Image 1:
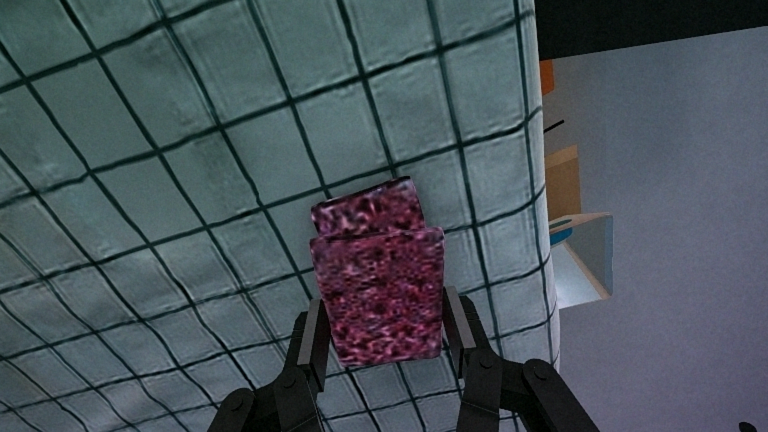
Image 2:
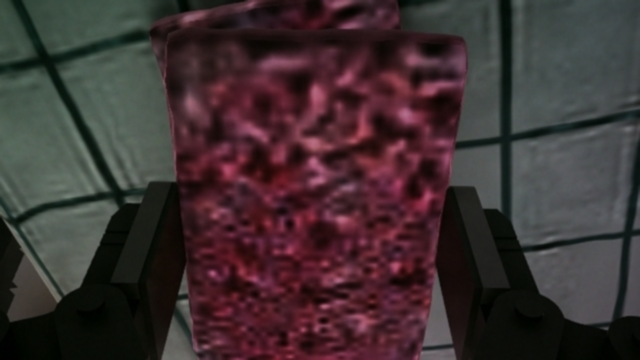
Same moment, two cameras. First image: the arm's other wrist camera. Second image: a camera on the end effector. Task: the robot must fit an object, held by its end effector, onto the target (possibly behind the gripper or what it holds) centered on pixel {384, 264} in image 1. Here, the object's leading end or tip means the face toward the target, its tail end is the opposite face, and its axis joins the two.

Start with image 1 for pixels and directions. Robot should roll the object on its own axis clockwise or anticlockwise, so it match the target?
anticlockwise

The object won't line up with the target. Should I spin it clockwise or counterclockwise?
Spin it 12° counterclockwise.

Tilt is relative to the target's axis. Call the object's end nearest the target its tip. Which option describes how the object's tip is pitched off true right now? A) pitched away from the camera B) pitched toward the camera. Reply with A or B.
B

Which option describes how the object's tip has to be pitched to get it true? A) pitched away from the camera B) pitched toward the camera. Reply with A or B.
A

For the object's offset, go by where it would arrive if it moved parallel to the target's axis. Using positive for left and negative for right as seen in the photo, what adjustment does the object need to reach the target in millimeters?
-0.7 mm

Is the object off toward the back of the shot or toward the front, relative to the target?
Toward the back

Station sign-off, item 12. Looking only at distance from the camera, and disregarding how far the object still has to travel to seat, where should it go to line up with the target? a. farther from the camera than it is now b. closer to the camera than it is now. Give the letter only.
b
